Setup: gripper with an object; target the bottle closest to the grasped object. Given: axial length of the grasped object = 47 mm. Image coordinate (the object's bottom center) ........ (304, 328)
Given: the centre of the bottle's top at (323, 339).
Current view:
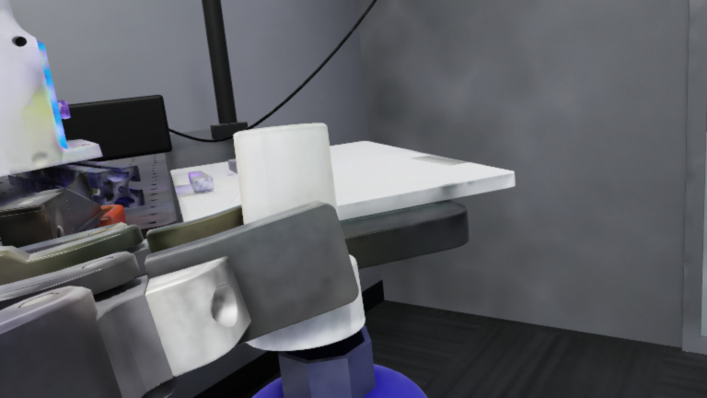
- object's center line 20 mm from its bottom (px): (294, 244)
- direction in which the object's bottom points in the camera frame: [0.11, 0.99, 0.09]
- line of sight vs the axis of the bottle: 65 deg
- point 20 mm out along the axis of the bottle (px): (314, 259)
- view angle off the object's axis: 72 deg
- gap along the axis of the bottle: 0.004 m
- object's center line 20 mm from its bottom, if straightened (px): (294, 246)
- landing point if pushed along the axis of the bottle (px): (306, 343)
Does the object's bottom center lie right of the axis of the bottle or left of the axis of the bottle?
left
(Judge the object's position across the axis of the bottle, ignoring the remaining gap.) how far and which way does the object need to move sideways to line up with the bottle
4 mm right
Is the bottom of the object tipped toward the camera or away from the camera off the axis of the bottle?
toward
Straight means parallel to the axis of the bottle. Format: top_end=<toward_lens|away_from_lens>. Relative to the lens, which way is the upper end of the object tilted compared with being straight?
top_end=away_from_lens
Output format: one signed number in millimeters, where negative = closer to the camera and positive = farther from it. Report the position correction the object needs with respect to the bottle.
1
